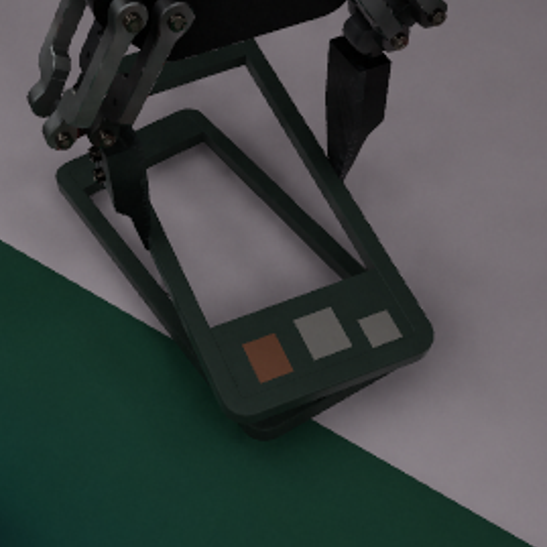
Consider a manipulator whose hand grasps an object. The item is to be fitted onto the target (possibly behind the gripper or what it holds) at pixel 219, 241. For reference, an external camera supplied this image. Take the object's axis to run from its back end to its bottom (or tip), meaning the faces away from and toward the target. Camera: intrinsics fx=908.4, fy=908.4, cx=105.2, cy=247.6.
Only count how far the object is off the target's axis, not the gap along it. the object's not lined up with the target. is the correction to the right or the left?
to the left

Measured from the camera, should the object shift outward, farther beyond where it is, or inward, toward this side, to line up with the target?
Outward

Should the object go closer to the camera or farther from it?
Farther

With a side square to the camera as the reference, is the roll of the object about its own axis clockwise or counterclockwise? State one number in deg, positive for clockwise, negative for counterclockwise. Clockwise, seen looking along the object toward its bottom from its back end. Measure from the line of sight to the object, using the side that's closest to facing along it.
-28

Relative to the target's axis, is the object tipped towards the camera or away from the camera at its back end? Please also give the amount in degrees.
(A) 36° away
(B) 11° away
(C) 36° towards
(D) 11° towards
D

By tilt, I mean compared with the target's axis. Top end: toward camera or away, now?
toward

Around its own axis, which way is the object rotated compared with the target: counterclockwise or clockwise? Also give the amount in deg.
clockwise, 10°

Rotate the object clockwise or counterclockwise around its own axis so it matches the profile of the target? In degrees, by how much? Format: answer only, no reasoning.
counterclockwise, 10°

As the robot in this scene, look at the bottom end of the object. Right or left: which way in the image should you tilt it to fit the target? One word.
right

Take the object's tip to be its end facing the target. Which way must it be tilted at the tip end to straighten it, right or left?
right
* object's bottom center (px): (236, 202)
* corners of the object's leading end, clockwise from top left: (72, 82), (240, 28), (440, 352), (231, 431)
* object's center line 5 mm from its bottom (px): (237, 195)
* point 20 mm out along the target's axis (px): (217, 207)
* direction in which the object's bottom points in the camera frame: [0.08, 0.52, 0.85]
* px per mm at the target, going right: 2.5
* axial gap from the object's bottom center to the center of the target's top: 25 mm
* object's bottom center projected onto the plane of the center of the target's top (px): (238, 247)
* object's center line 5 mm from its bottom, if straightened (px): (236, 193)
